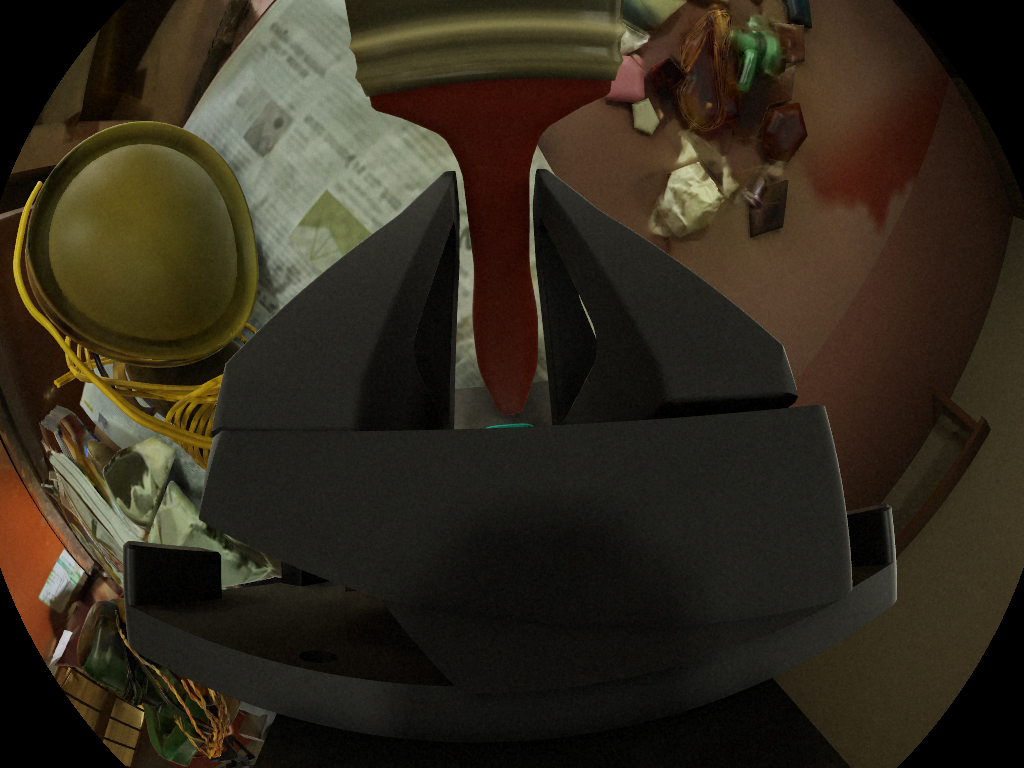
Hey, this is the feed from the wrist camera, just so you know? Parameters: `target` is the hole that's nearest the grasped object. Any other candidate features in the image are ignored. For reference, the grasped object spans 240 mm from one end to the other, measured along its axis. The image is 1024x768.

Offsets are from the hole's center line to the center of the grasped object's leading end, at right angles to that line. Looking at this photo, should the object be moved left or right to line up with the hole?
It should be moved left.

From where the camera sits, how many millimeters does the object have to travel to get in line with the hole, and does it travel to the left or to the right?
2.1 mm, to the left

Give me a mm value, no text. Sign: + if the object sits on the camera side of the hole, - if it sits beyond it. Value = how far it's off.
-11.1

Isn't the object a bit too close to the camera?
No

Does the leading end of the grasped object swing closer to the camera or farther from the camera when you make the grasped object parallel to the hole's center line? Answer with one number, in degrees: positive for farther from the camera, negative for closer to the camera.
-8

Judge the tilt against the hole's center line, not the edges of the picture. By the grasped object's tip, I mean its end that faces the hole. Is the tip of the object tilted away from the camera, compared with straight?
Yes

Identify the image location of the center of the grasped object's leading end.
(510, 412)

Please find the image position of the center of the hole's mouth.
(508, 435)

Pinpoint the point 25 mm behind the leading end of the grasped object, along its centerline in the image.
(509, 382)

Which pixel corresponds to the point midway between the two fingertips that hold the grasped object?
(495, 188)

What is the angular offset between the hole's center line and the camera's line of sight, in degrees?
34

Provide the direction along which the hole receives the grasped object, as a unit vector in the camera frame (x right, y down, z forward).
[0.04, 0.67, 0.74]

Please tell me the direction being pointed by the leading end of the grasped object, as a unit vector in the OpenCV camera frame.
[0.03, 0.56, 0.83]

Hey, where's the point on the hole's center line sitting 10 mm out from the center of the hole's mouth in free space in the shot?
(507, 422)

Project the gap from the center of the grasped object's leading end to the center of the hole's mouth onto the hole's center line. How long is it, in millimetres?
3.2 mm

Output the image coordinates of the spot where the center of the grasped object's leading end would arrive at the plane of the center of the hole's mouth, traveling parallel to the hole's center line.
(511, 416)
